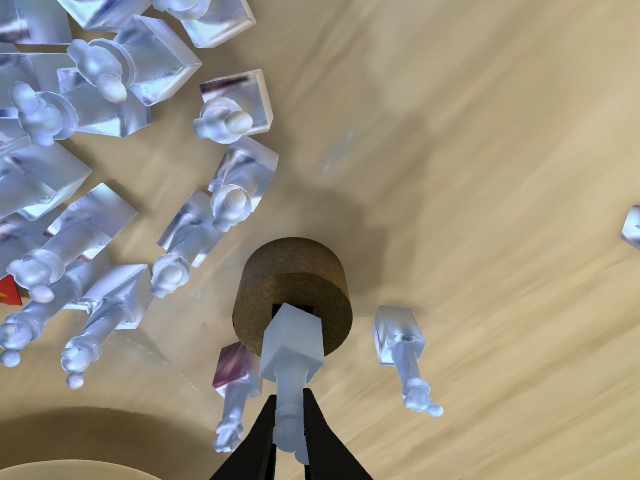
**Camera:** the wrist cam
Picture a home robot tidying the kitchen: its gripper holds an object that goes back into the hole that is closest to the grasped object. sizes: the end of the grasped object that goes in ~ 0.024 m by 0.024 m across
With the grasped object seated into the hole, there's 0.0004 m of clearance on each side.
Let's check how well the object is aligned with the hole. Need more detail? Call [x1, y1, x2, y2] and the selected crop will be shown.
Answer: [160, 230, 390, 460]
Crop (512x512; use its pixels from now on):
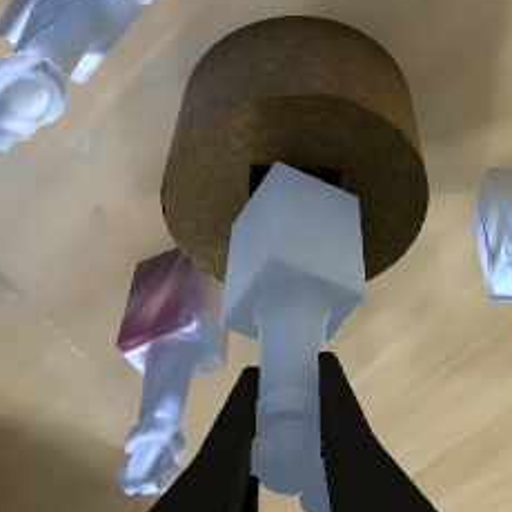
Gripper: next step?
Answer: Twist the object 24.5° counterclockwise, as seen from its rear end. Move the object 1.5 mm toward the camera. Then slide it straight in.
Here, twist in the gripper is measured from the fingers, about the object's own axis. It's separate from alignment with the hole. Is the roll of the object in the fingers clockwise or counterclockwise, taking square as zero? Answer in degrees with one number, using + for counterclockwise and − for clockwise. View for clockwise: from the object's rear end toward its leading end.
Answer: -29.8
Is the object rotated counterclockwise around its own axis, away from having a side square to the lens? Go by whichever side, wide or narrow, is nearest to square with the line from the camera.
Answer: no
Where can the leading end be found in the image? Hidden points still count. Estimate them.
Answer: [295, 210]
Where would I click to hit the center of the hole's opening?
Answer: [296, 204]
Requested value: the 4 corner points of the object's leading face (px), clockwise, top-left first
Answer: [276, 158], [359, 196], [312, 258], [231, 224]
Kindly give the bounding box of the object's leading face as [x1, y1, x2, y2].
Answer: [231, 158, 359, 258]
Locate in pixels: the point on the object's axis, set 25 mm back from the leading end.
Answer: [293, 284]
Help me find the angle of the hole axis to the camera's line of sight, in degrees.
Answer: 41.2
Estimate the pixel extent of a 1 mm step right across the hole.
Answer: 3.9
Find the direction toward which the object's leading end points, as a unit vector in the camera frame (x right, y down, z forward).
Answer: [-0.05, -0.46, 0.89]
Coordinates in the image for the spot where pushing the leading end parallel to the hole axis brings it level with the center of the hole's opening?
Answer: [295, 209]
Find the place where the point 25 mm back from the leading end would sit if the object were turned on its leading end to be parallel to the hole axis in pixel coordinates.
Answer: [293, 285]
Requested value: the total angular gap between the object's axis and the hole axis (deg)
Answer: 0.9
